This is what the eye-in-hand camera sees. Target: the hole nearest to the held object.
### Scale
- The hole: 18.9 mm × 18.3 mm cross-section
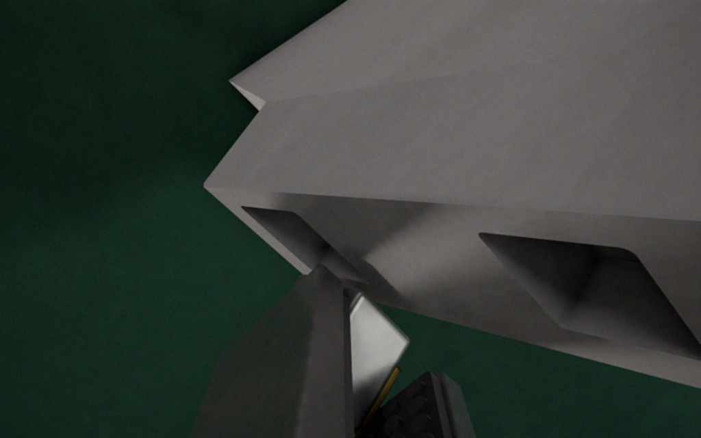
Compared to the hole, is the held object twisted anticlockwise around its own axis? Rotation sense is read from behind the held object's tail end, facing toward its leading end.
No

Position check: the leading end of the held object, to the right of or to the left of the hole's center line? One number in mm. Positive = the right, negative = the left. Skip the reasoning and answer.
+13.1
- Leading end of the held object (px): [359, 308]
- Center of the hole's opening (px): [304, 244]
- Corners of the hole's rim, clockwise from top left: [238, 205], [294, 211], [372, 284], [311, 270]
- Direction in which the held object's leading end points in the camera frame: [0.53, -0.78, 0.33]
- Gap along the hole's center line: 4.0 mm
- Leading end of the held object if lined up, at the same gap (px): [290, 263]
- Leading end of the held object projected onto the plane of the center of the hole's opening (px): [371, 287]
